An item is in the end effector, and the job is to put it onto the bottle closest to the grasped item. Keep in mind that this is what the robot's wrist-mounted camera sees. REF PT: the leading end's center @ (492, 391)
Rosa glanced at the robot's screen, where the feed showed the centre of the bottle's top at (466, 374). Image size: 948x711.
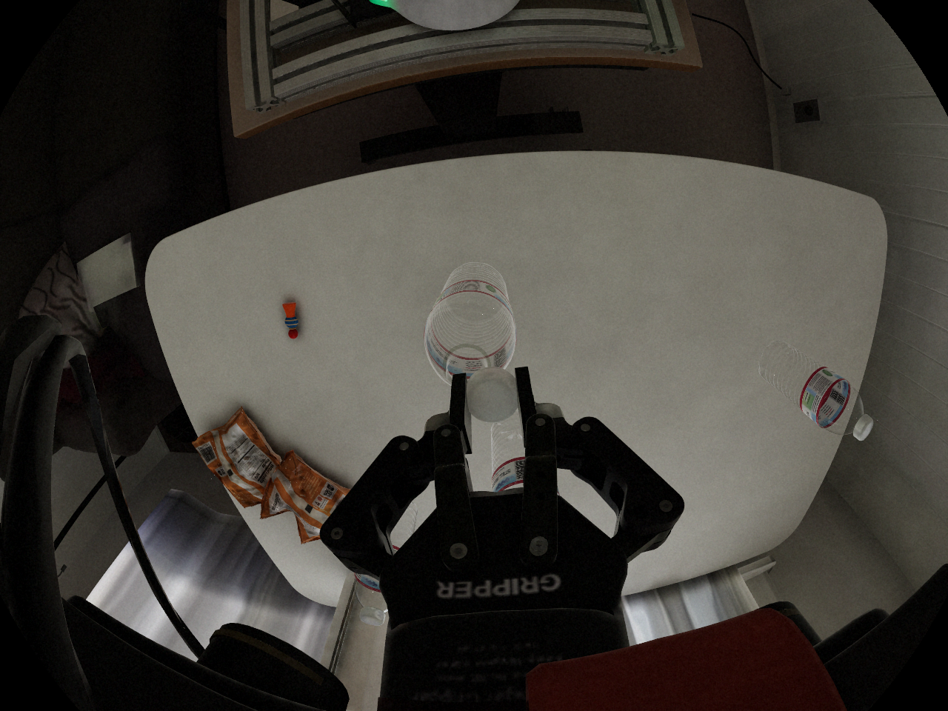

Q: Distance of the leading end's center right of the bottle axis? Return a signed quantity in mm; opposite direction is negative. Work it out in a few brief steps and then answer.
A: Leading end at (492, 391), bottle at (466, 374)
Gap along the axis ≈ 8.2 mm
Pushed straight on, it lands at (491, 384)
Its miss has a component of 25.5 px right
Scale that way ≈ 1.82 px/mm
Offset = 25.5 / 1.82 = 14.0 mm
Final answer: 14.0

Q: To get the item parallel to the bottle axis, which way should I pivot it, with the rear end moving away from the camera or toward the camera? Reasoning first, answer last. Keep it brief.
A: If it were straight, the item would be seen about 29° from end-on
It's seen about 23° from end-on
Its rear end leans 29 - 23 = 6° toward the camera, so its leading end points away from the camera
Final answer: away

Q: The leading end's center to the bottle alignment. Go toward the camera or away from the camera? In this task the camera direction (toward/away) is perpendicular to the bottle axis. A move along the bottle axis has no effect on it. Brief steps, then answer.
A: Leading end at (492, 391), bottle at (466, 374)
Gap along the axis ≈ 8.2 mm
Pushed straight on, it lands at (491, 384)
Its miss has a component of 9.6 px away from the camera
Scale that way ≈ 1.63 px/mm
Offset = 9.6 / 1.63 = 5.9 mm
Final answer: toward
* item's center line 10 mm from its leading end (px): (492, 399)
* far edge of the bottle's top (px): (466, 392)
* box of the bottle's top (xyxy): [445, 355, 486, 392]
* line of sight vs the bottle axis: 26 deg
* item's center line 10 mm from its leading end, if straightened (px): (492, 400)
